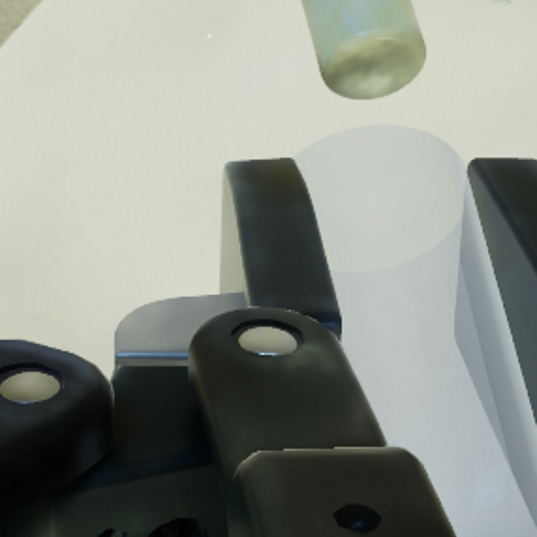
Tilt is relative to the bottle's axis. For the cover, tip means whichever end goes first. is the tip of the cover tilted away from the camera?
yes
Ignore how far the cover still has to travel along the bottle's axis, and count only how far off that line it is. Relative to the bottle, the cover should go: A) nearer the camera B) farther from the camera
B
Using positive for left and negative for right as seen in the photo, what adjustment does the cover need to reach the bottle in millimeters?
-4 mm
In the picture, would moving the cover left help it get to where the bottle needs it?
No
